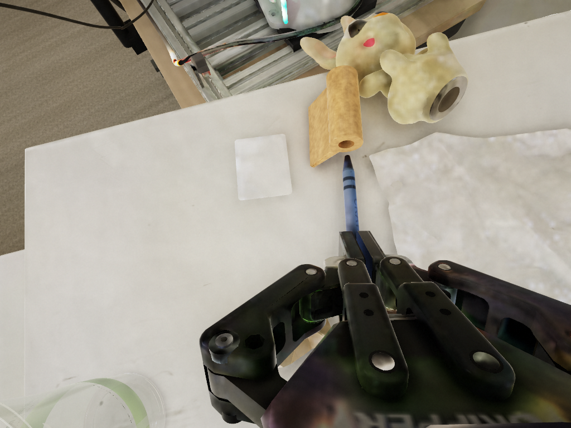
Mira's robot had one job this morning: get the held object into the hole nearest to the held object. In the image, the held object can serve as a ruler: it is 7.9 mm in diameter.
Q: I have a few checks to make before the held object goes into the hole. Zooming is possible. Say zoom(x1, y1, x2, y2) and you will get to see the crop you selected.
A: zoom(300, 120, 400, 220)
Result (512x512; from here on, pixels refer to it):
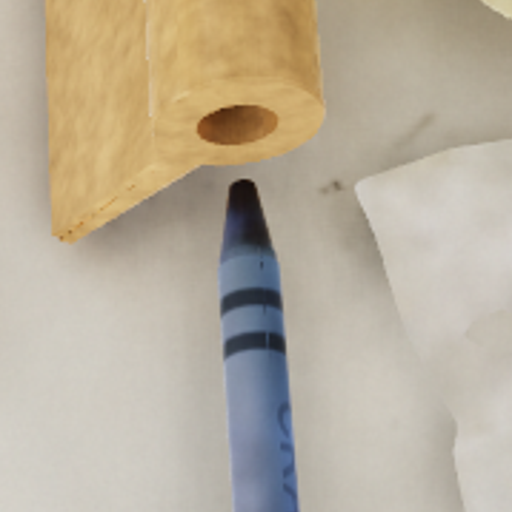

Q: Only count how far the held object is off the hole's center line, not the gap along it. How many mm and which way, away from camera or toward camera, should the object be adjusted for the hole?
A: 8.4 mm toward the camera.
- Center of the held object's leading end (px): [242, 184]
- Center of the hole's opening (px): [237, 125]
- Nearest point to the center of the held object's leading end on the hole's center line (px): [239, 154]
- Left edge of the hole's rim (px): [196, 130]
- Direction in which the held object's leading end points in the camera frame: [0.01, -0.94, 0.33]
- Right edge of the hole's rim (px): [278, 120]

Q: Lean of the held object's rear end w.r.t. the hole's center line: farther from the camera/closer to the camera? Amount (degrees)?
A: Closer, 4 degrees

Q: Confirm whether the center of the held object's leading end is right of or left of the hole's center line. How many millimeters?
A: Right, 0.1 mm
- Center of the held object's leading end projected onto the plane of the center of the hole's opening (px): [240, 156]
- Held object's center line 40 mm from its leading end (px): [263, 470]
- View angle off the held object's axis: 60 degrees
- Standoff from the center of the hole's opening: 4.0 mm
